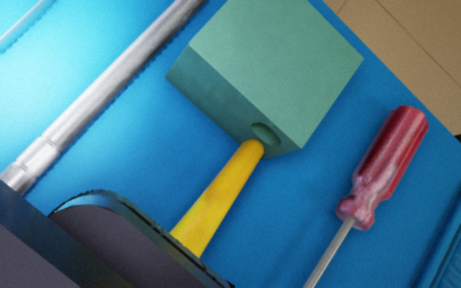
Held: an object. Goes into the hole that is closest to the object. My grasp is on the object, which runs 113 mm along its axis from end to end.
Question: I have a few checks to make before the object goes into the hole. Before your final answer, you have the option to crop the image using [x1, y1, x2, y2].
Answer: [180, 90, 300, 210]
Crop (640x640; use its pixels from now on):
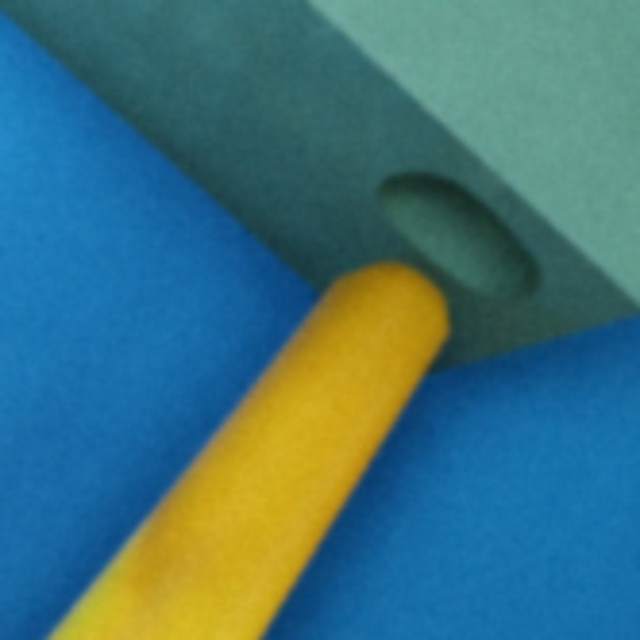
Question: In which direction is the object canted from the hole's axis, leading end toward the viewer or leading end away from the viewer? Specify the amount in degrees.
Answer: away, 1°
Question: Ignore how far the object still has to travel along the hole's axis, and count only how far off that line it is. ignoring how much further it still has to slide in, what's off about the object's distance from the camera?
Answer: it's too far
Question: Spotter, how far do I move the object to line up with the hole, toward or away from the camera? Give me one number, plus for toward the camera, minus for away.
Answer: +8.1 mm
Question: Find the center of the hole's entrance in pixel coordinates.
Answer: x=458, y=235
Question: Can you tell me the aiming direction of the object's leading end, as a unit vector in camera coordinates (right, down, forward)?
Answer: [0.57, -0.73, 0.37]
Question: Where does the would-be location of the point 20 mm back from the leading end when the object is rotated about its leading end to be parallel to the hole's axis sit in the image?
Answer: x=216, y=544
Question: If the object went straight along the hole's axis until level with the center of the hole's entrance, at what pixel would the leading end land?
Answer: x=419, y=274
